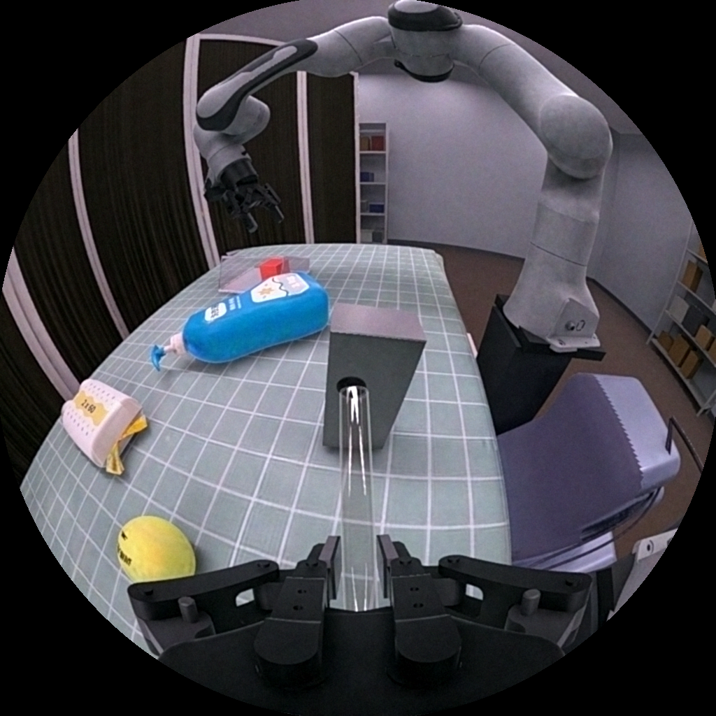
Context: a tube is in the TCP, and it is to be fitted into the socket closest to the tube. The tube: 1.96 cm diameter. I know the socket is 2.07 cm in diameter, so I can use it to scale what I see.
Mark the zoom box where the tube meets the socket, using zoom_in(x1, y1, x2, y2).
zoom_in(260, 330, 430, 500)
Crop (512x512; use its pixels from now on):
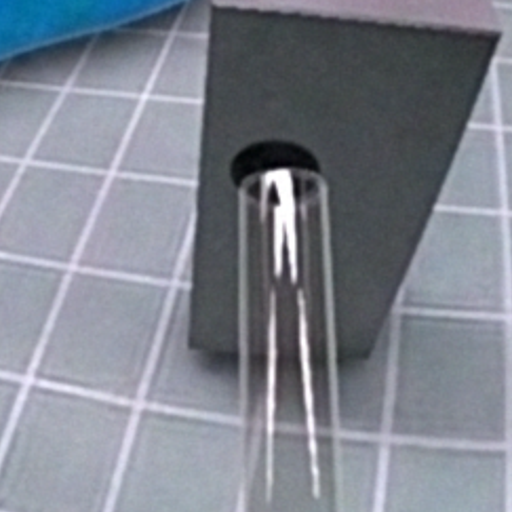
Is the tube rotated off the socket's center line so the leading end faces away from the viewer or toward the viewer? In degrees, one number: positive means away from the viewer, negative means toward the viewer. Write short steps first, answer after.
If it were straight, the tube would be seen about 48° from end-on
It's seen about 64° from end-on
Its tail end leans 64 - 48 = 16° away from the viewer, so its leading end points toward the viewer
Answer: -16
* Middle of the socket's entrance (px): [274, 172]
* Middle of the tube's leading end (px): [283, 188]
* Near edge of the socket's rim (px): [274, 139]
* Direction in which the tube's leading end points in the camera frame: [-0.03, -0.83, 0.56]
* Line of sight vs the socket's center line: 47°
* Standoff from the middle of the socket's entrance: 4.7 mm
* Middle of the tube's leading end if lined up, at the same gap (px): [274, 187]
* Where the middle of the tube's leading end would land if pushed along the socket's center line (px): [283, 172]
